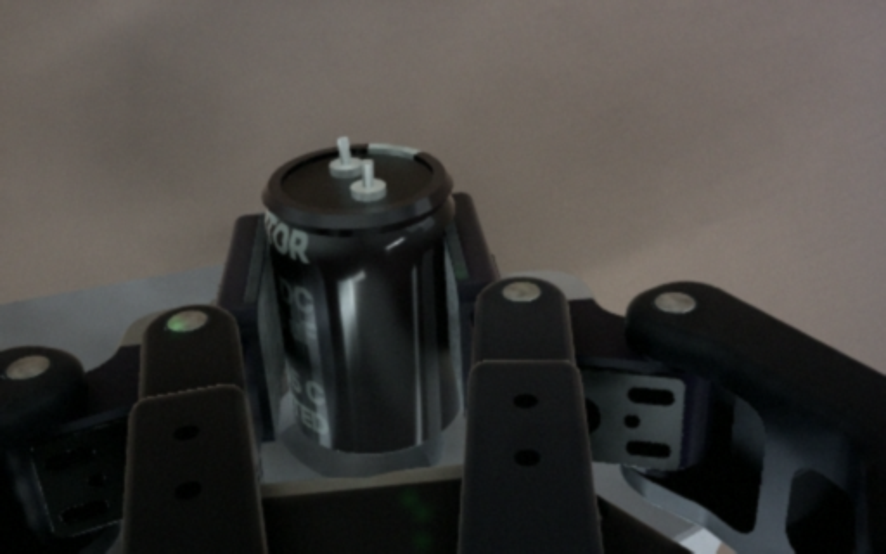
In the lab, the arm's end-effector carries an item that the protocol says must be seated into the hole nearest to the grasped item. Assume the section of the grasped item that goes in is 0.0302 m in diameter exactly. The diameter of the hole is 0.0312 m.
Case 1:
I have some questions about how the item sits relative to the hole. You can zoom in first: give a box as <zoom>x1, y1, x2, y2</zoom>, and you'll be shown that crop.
<zoom>100, 24, 630, 554</zoom>
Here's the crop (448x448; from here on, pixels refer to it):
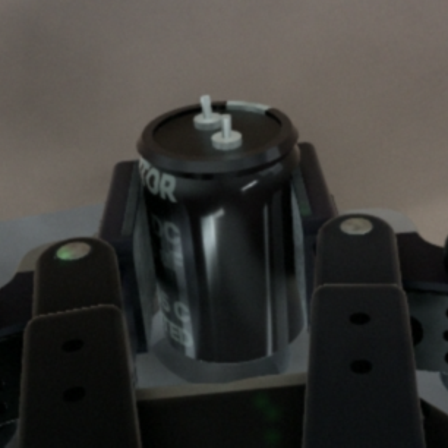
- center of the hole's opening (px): (221, 340)
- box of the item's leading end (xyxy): [163, 281, 306, 367]
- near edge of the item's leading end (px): (224, 367)
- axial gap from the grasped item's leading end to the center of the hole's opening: 5 mm
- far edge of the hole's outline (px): (231, 298)
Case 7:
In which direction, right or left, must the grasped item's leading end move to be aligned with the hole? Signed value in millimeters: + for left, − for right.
2
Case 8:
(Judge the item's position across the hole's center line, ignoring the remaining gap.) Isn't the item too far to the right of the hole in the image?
Yes
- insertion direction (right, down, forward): [-0.22, 0.84, 0.49]
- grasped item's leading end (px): (234, 320)
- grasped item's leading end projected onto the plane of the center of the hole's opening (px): (229, 340)
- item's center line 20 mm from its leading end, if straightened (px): (253, 242)
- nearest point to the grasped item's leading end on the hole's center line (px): (226, 320)
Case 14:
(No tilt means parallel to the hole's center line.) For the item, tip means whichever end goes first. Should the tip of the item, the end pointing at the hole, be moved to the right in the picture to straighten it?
No
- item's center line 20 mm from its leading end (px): (227, 239)
